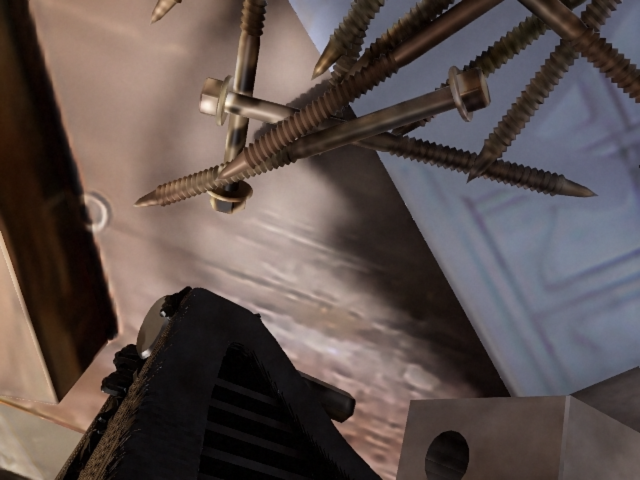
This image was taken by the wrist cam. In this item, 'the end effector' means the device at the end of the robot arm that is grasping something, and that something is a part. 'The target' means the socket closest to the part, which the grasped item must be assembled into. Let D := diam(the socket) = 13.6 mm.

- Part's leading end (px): (348, 409)
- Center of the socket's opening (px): (446, 459)
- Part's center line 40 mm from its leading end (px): (184, 338)
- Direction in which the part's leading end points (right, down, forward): [0.77, 0.43, 0.46]
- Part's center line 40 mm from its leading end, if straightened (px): (186, 341)
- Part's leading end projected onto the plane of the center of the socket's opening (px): (444, 449)

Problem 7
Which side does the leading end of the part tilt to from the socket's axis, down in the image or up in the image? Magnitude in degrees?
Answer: Down, 1°

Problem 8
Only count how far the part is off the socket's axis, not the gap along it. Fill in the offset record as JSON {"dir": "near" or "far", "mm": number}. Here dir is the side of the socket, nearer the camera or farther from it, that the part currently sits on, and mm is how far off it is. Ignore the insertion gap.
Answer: {"dir": "far", "mm": 1.6}

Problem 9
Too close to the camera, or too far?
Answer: Too far.

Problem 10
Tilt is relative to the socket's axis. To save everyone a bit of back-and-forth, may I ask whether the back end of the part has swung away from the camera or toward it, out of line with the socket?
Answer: Away
